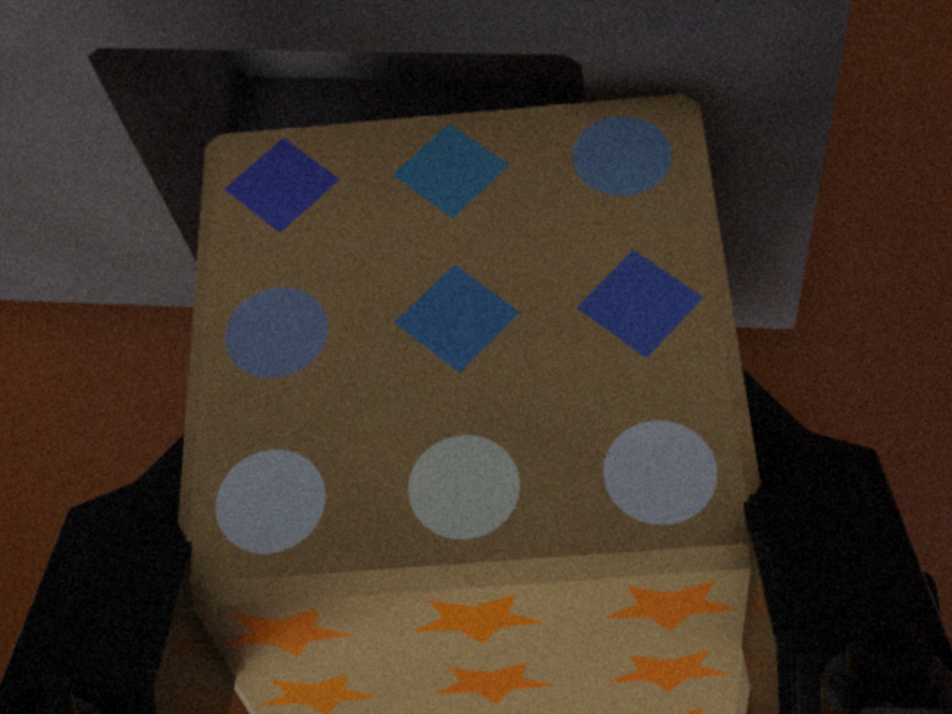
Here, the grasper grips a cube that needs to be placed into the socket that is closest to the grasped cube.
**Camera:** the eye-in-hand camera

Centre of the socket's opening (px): (365, 178)
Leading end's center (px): (470, 239)
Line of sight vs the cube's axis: 56 degrees
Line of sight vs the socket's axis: 61 degrees
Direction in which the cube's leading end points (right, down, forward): [-0.03, -0.80, 0.60]
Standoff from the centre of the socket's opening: 5.5 mm
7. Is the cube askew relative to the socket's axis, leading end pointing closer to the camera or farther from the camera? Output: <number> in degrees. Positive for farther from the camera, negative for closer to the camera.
+7
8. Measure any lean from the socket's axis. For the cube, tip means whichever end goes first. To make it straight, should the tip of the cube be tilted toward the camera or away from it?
The tip should be tilted 7° toward the camera.
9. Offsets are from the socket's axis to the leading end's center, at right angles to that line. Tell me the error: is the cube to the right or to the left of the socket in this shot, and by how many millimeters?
To the right, 13.3 millimeters
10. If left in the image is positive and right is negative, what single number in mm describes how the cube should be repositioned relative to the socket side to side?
+13.3 mm
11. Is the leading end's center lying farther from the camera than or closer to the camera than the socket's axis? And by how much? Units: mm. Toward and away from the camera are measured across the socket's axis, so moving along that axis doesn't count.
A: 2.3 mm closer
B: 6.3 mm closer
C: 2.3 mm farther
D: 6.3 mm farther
C
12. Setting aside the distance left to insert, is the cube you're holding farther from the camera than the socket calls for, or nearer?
Farther
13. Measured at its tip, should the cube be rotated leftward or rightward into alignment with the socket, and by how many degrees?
Rightward, 7°
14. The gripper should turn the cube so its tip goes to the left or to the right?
So the tip goes to the right.
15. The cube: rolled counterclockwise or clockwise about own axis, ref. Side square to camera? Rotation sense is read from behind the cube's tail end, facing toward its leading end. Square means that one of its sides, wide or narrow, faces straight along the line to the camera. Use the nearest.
Counterclockwise
